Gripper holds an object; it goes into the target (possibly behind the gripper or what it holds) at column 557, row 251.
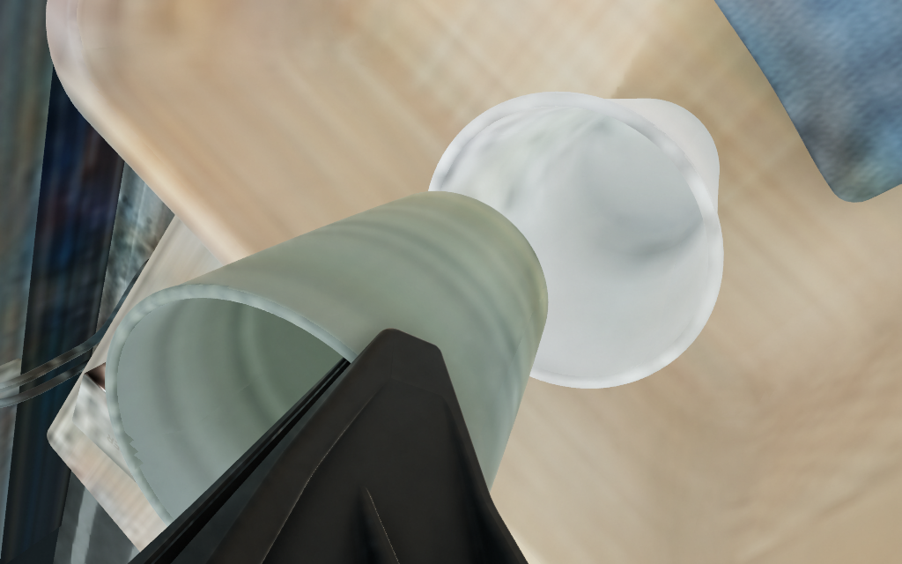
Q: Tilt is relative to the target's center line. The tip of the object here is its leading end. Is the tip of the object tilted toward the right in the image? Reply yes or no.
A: no
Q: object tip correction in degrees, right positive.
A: 3
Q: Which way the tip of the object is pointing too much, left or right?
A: It points too much to the left.
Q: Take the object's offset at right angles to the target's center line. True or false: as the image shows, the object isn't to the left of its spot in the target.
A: False
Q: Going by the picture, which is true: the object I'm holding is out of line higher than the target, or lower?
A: lower
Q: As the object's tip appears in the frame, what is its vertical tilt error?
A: Tip tilted up
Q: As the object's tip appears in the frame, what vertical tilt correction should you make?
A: Tip tilted down
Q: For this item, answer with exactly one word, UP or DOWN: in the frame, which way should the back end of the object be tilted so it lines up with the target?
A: UP
